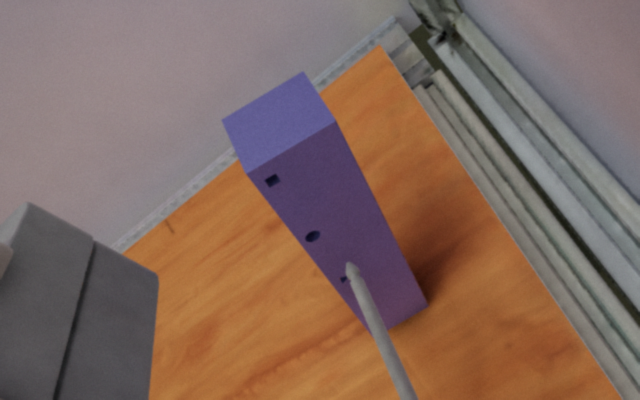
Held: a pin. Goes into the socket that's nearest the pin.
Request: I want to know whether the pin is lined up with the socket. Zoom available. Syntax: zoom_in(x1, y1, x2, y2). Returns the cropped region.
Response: zoom_in(290, 200, 410, 320)
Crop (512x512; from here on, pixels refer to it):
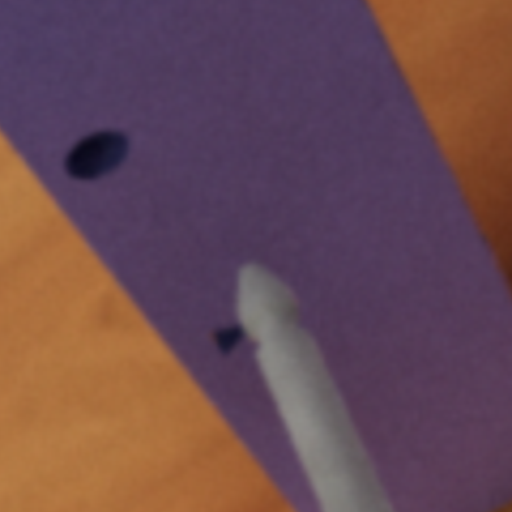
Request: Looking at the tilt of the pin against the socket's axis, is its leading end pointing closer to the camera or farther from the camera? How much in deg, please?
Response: farther, 8°
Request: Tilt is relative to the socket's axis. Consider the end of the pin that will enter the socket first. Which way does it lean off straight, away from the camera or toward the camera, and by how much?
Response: Away from the camera, 8°
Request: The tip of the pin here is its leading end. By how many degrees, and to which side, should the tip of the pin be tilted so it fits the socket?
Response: 3° to the left
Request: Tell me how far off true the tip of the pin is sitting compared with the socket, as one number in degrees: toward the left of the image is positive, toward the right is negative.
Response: -3°
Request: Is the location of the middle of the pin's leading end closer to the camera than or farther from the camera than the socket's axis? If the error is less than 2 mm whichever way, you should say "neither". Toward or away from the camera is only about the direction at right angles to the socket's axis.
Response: farther
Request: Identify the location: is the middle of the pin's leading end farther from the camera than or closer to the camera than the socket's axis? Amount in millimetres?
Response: farther, 4.6 mm
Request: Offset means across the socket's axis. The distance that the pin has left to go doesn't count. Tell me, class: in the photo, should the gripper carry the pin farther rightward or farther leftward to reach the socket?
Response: It should carry it farther leftward.
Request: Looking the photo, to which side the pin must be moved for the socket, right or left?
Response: Left
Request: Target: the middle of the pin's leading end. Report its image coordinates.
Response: (249, 269)
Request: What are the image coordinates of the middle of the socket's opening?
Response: (97, 155)
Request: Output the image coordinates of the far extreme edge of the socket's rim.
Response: (107, 173)
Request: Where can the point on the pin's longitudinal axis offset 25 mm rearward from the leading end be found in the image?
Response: (329, 447)
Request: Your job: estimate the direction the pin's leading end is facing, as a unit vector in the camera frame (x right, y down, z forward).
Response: [-0.27, -0.61, 0.74]
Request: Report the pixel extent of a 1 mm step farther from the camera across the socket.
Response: 5.5
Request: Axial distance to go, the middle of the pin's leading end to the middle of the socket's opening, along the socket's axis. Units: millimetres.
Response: 19.1 mm
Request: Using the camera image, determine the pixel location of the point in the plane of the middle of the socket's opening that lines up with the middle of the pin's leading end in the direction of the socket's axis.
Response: (179, 140)
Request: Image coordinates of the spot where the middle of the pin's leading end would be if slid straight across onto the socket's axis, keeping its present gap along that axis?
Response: (165, 287)
